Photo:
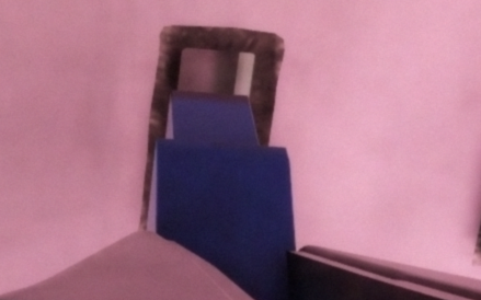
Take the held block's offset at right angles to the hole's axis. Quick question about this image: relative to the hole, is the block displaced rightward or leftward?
It's displaced leftward.

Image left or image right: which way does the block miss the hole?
Image left

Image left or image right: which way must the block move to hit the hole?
Image right

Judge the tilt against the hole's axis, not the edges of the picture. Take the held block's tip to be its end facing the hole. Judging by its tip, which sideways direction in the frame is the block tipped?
Right

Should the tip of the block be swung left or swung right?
It should be swung left.

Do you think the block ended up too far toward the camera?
Yes

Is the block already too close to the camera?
Yes

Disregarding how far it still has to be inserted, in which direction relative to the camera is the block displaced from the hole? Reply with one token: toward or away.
toward

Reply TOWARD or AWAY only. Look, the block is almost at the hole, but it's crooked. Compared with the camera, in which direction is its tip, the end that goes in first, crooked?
TOWARD

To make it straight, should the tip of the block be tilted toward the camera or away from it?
The tip should be tilted 8° away from the camera.
